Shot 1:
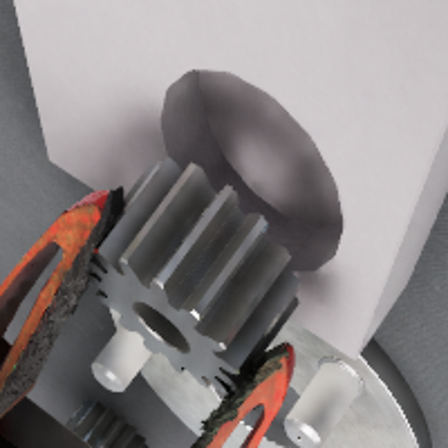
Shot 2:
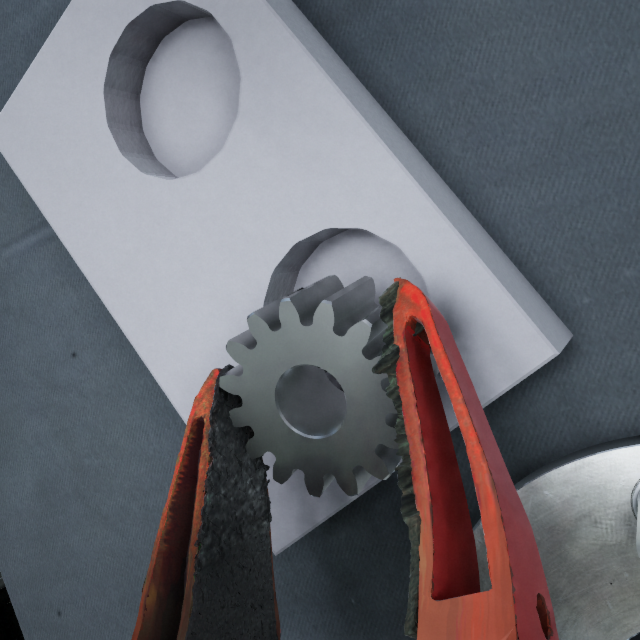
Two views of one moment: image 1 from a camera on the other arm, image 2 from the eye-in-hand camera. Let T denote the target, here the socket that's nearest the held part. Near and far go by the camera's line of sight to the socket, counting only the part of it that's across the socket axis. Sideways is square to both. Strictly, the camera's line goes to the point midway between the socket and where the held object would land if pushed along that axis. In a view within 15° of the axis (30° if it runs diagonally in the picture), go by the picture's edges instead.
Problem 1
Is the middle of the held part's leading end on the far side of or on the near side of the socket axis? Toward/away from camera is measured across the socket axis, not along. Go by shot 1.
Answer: Far side
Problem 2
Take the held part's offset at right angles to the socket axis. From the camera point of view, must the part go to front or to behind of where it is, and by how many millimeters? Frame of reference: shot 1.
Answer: To front, 10.0 mm
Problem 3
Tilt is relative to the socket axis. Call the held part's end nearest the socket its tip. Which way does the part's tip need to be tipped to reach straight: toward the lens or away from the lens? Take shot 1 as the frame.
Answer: Away from the lens, by 8°.
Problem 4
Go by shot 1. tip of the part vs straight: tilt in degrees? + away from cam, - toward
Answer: -8°
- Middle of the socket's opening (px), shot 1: (251, 182)
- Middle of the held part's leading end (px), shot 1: (225, 240)
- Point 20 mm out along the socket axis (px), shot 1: (200, 248)
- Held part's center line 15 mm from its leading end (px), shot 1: (187, 292)
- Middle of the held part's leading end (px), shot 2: (353, 363)
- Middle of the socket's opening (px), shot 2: (343, 321)
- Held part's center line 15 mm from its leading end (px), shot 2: (329, 384)
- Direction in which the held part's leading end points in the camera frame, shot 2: [0.38, -0.25, 0.89]
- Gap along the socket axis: 8.2 mm
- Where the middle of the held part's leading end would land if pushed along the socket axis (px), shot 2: (366, 357)
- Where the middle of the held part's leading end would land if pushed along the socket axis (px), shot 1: (244, 214)
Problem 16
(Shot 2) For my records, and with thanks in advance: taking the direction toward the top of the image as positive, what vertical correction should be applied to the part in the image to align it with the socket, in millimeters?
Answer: +10.2 mm
